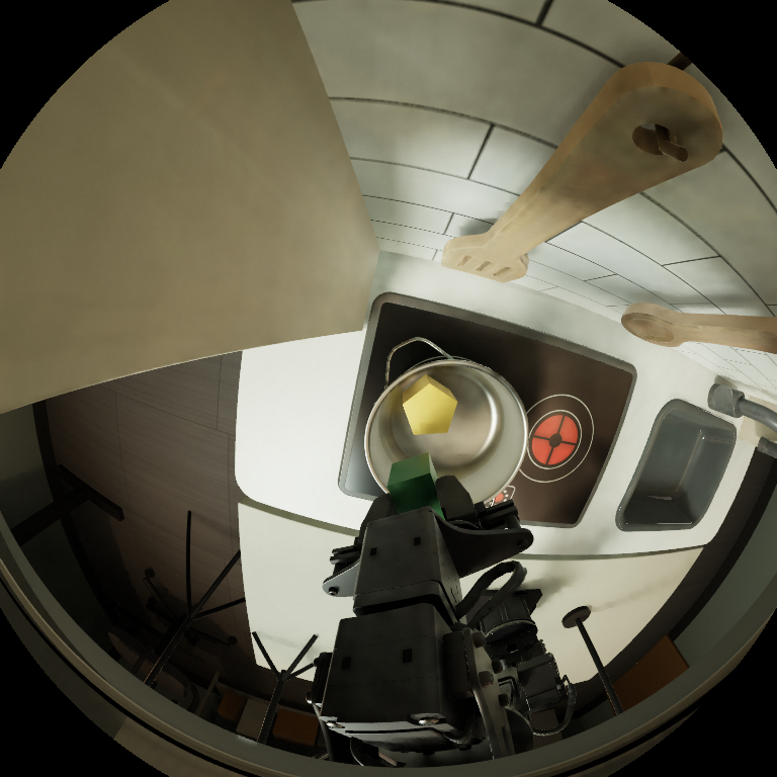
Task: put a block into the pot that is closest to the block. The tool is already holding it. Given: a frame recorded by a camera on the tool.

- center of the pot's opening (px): x=449, y=445
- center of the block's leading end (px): x=419, y=482
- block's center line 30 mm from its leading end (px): x=419, y=502
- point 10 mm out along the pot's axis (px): x=451, y=450
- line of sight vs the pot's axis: 24 degrees
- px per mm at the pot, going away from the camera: 1.3
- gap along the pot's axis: 1.33 cm
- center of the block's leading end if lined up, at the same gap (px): x=452, y=452
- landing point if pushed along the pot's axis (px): x=418, y=473

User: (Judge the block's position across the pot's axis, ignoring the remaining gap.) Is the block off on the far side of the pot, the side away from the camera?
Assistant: Yes

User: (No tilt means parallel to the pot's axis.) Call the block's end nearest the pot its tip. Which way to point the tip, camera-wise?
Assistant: Toward the camera.

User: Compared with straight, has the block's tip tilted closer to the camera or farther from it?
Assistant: Farther from the camera.

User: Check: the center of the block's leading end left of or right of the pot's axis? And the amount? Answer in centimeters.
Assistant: left, 2.57 cm

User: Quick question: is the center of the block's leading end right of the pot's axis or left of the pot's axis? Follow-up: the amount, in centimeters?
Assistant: left, 2.57 cm
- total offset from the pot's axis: 3.10 cm
